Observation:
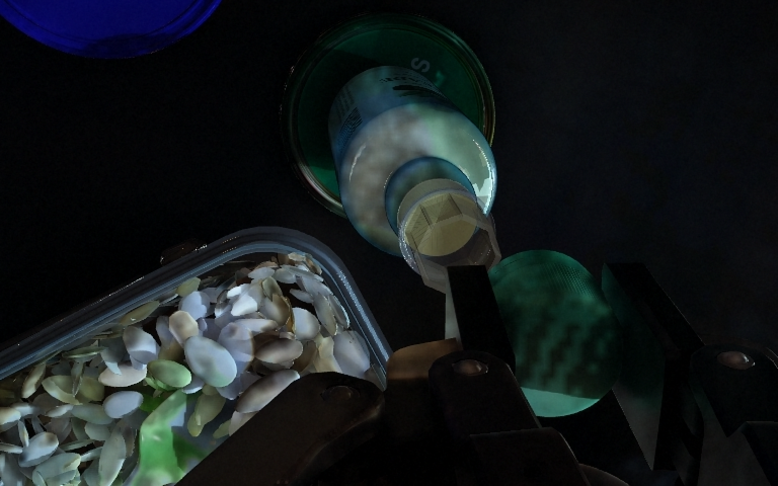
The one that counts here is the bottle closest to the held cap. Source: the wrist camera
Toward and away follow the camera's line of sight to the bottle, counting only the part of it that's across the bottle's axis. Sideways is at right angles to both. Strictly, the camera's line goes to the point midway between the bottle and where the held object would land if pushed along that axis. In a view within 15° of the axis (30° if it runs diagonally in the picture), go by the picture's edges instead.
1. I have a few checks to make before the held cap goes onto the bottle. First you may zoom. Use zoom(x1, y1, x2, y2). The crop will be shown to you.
zoom(360, 110, 620, 370)
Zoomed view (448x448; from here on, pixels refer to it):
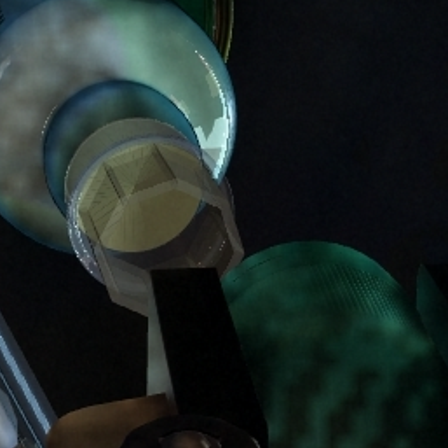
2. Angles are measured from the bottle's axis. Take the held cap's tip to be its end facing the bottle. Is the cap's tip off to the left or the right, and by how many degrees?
The right, 5°
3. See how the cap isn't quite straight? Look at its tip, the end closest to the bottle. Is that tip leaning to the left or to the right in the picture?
Right
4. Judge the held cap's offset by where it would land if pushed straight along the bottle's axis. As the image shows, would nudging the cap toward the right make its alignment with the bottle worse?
Yes
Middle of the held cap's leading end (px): (302, 341)
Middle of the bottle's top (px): (169, 251)
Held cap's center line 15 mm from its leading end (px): (327, 402)
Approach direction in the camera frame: [-0.11, -0.32, 0.94]
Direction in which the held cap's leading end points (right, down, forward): [-0.03, -0.36, 0.93]
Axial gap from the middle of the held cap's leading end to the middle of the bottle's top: 34.9 mm
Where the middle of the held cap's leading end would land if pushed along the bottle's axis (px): (235, 241)
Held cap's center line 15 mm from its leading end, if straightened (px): (339, 396)
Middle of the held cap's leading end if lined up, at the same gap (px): (223, 354)
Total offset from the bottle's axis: 9.2 mm
